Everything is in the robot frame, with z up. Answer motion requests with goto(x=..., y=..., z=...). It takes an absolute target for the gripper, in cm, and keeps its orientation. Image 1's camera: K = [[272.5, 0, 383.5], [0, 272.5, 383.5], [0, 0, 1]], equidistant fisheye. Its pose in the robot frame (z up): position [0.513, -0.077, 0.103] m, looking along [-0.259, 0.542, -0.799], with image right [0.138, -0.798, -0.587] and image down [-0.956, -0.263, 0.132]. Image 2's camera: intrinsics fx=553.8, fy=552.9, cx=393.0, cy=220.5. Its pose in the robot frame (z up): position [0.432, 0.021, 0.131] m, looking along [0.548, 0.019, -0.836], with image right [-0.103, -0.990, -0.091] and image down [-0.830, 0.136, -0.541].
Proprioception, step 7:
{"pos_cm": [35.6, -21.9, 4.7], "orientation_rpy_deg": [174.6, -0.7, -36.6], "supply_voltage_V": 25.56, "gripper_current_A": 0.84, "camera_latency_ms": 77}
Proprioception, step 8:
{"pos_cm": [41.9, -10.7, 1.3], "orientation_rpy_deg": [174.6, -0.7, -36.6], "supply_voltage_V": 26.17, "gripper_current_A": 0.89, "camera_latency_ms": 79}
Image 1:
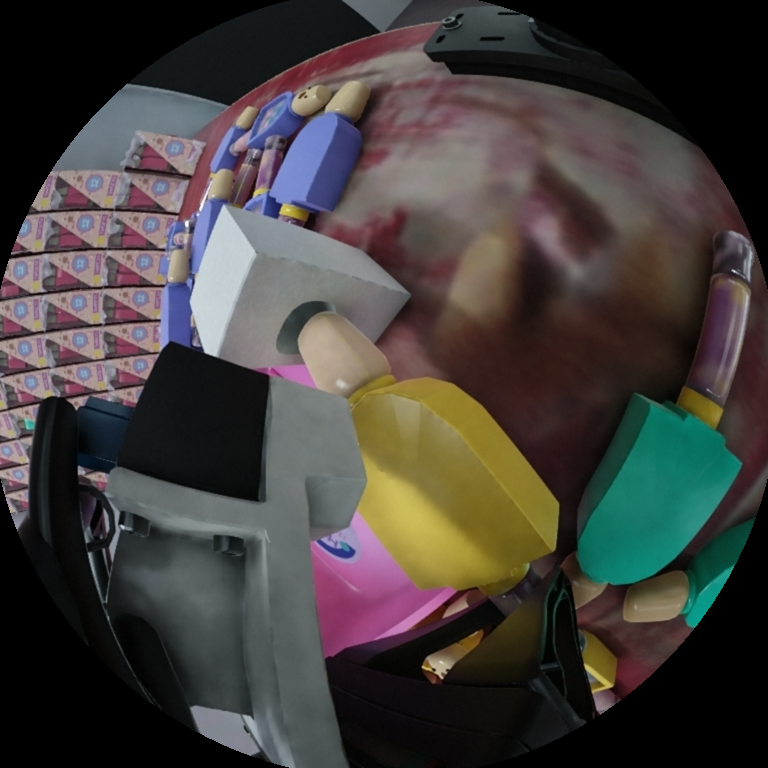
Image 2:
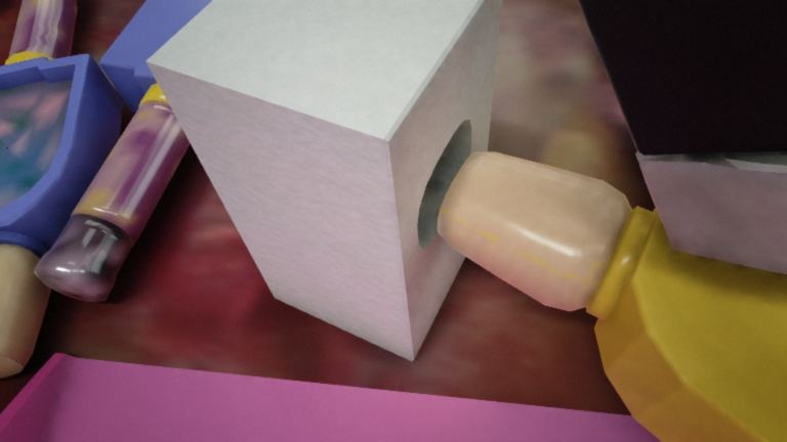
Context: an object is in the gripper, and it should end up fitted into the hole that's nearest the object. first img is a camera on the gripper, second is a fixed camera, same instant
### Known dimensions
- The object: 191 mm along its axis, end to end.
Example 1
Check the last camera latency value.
79 ms
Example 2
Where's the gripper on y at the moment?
-10.7 cm
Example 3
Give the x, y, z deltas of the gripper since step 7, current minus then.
[6.3, 11.2, -3.4]
